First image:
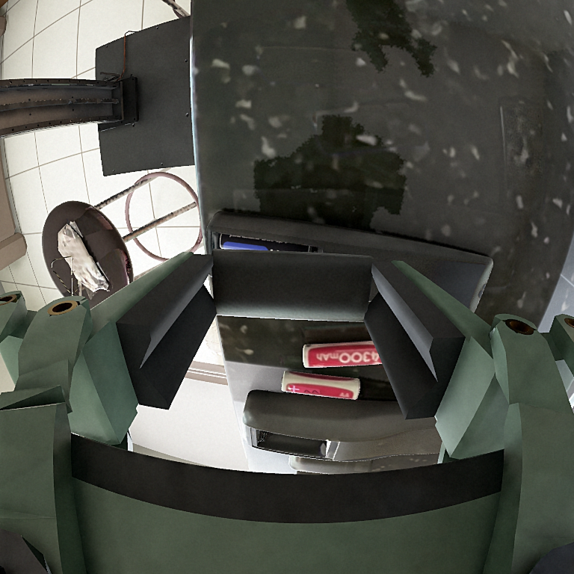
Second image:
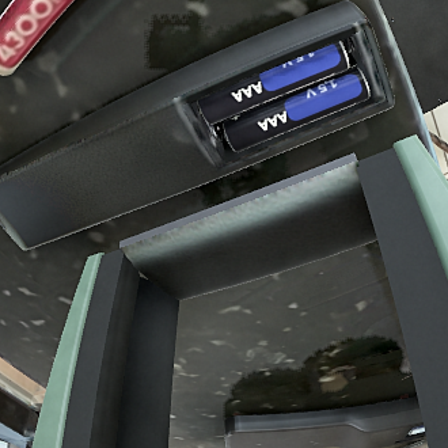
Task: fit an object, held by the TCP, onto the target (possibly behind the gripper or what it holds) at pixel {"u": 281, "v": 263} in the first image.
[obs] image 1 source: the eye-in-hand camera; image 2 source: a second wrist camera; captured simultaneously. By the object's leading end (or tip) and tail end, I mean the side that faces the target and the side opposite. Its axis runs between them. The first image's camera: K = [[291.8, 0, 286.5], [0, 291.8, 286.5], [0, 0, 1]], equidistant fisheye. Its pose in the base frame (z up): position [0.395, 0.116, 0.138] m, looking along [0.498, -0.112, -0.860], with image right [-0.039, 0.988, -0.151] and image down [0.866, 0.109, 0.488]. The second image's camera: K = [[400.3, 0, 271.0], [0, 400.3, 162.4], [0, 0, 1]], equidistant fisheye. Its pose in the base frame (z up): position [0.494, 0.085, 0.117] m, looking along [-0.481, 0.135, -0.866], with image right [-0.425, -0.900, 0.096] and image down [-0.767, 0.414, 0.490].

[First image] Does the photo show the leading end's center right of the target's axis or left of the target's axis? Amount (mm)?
Right, 6.6 mm
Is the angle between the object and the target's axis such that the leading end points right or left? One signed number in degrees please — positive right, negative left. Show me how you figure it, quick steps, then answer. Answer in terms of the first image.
Leading end at (291, 285)
10 mm back along its center line: (291, 297)
If it were straight, that would be at (287, 301)
The difference has a component of 2.5 px right
At about 3.24 px/mm, that's 2.5 / 3.24 = 0.8 mm
Its tail end leans asin(0.8 / 10) = 5° that way, so its leading end points left
Answer: -5
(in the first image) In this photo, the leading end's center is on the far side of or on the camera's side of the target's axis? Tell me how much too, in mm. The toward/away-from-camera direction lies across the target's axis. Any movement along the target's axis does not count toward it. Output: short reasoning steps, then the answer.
The first image: leading end at (291, 285), target at (281, 263)
The second image: leading end at (252, 238), target at (259, 114)
Let g be the gap along the axis, d the offset away from the first image's camera, and s the offset to the right in the first image
s ≈ 6.6 mm
In the first image it looks 5.6 mm out along the axis: 0.45 g + 0.89 d - 0.05 s = 5.6
In the second image it looks 25.1 mm out along the axis: 0.39 g - 0.92 d + 0.03 s = 25.1
Solving: g = 36.3 mm, d = -11.7 mm
Answer: Camera's side, 11.7 mm
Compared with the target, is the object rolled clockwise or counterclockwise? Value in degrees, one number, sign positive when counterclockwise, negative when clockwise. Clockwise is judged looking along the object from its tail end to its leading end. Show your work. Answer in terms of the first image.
Across its leading end, its midline runs from (215, 282) to (367, 289)
Matched to the target, that would run from (215, 277) to (367, 294)
So it's rolled about 4° counterclockwise
Answer: 4
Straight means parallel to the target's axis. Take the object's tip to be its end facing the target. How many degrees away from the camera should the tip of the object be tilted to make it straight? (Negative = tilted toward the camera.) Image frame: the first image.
-10°
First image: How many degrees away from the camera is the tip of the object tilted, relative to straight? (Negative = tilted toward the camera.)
10°
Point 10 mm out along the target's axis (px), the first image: (277, 273)
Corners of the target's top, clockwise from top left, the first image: (205, 225), (368, 248), (355, 302), (207, 278)
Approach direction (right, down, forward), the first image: [0.15, -0.49, 0.86]
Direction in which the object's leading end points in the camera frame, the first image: [0.03, -0.37, 0.93]
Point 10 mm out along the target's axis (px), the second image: (262, 130)
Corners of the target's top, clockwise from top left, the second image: (116, 126), (371, 16), (398, 108), (165, 202)
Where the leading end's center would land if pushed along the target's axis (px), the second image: (245, 156)
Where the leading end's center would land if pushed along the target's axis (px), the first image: (302, 246)
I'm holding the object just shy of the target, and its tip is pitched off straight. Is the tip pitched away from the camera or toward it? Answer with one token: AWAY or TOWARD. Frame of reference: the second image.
TOWARD
